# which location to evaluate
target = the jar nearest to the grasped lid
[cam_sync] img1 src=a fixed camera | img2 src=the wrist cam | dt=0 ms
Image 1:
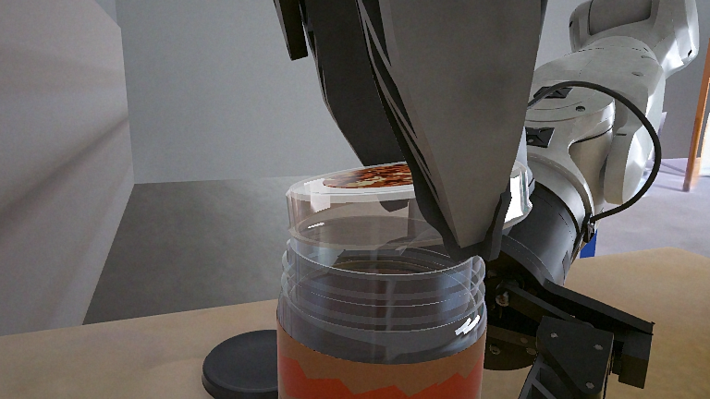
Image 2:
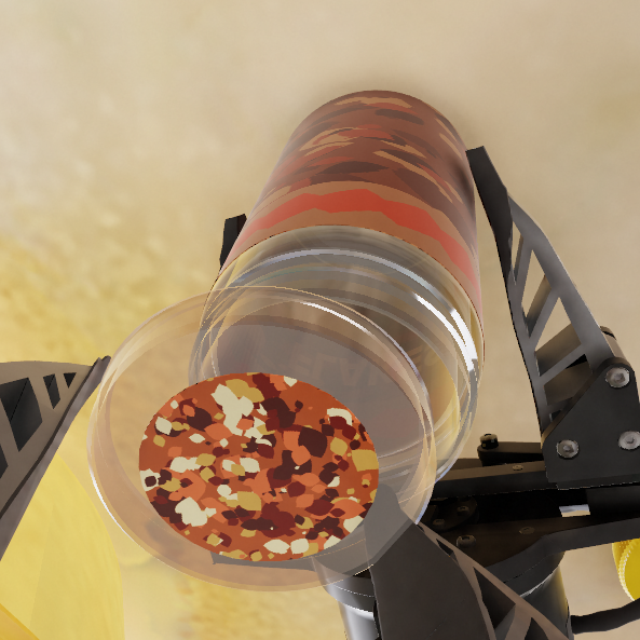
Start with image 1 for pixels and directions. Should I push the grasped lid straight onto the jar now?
Not yet. Swing the grasped lid's tail end 8.2° right and 2.8° toward the camera, pivoting on its leading end. Move the grasped lid 6 mm left and 9 mm away from the camera. Then guide it straight on.
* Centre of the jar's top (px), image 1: (383, 239)
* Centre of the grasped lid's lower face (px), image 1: (406, 215)
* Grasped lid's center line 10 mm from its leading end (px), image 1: (402, 180)
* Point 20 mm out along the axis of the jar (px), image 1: (385, 174)
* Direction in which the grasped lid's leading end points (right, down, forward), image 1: [0.12, 0.98, 0.17]
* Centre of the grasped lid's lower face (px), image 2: (261, 435)
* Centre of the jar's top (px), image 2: (322, 414)
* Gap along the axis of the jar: 10 mm
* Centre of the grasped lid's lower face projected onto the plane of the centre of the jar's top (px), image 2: (270, 403)
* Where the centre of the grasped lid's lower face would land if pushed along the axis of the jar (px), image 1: (404, 250)
